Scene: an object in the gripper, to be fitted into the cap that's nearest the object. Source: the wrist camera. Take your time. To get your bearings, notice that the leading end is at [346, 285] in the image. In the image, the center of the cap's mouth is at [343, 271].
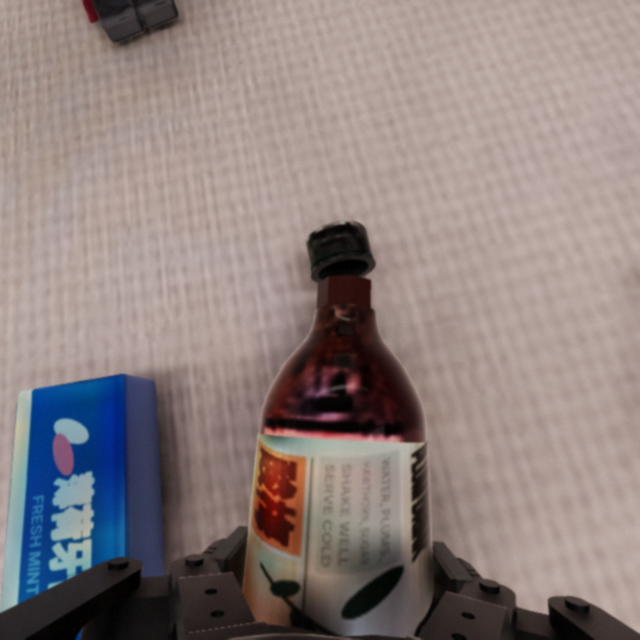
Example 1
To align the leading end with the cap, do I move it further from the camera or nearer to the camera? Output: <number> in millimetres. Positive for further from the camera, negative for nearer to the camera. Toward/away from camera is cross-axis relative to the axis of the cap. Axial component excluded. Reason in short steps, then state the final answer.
Leading end at [346, 285], cap at [343, 271]
Gap along the axis ≈ 10.1 mm
Pushed straight in, it lands at [341, 263]
Its miss has a component of 7.8 px nearer to the camera
Scale that way ≈ 0.89 px/mm
Offset = 7.8 / 0.89 = 8.8 mm
Answer: 8.8
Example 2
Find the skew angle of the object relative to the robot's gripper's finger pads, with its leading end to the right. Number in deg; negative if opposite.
0
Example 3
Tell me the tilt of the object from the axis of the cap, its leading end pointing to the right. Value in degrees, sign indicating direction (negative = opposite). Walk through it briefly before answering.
Leading end at [346, 285]
50 mm back along its center line: [342, 407]
If it were straight, that would be at [371, 405]
The difference has a component of 29.0 px to the left
At about 2.61 px/mm, that's 29.0 / 2.61 = 11.1 mm
Its tail end leans asin(11.1 / 50) = 13° that way, so its leading end points to the right
Answer: 13
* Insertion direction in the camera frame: [-0.18, -0.95, 0.27]
